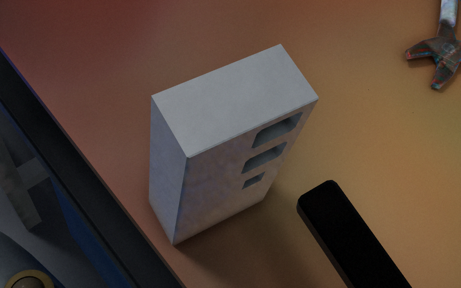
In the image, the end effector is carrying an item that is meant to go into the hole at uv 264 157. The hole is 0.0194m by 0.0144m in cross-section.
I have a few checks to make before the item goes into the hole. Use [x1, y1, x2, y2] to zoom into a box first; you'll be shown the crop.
[170, 48, 410, 288]
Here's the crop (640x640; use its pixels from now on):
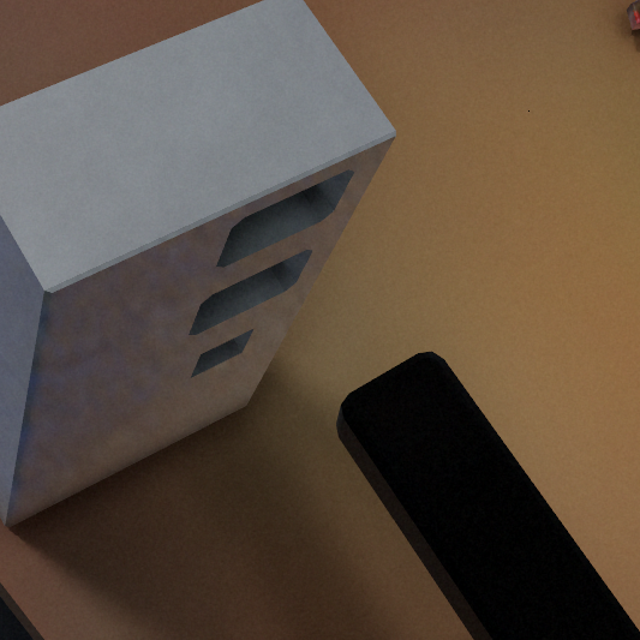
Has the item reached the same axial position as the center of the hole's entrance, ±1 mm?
No
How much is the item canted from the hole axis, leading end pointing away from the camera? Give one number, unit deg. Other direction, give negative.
3
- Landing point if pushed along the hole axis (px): (290, 247)
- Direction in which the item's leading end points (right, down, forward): [-0.50, -0.78, 0.37]
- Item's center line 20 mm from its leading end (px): (466, 508)
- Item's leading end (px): (380, 383)
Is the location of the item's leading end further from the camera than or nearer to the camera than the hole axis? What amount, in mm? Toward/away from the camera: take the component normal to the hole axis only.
8.5 mm nearer
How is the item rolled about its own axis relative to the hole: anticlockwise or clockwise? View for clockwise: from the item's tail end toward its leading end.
Anticlockwise
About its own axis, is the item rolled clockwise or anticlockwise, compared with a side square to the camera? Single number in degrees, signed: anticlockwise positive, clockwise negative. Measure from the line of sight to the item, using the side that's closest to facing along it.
-16
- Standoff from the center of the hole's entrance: 23.1 mm
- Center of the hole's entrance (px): (250, 293)
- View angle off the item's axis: 77°
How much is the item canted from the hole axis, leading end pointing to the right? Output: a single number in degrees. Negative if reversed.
-1
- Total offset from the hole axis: 12.0 mm
